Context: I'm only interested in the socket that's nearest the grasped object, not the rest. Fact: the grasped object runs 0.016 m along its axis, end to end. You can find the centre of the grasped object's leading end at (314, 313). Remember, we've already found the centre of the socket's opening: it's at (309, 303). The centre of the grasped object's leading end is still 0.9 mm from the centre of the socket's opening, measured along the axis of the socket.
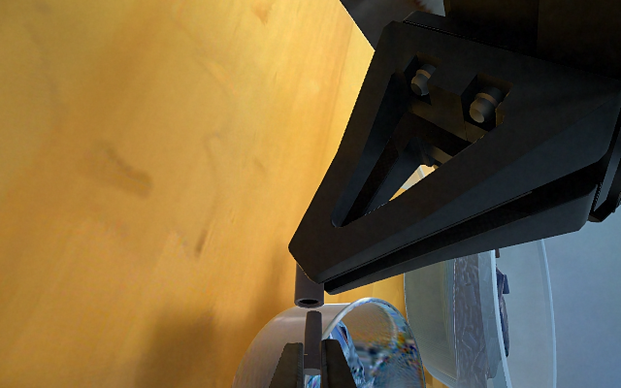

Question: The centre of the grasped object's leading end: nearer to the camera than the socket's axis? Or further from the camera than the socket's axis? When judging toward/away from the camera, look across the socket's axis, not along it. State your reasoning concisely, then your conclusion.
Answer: Leading end at (314, 313), socket at (309, 303)
Gap along the axis ≈ 0.9 mm
Pushed straight in, it lands at (314, 310)
Its miss has a component of 7.3 px further from the camera
Scale that way ≈ 1.2 px/mm
Offset = 7.3 / 1.2 = 6.1 mm
Final answer: further
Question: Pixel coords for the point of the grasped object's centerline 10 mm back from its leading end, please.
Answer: (312, 348)
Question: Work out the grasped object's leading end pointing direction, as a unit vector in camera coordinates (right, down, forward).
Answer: [0.05, -0.74, 0.67]
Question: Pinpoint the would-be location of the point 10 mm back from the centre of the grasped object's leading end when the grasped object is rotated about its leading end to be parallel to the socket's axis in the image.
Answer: (312, 349)
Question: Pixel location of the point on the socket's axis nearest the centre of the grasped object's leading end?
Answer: (309, 306)
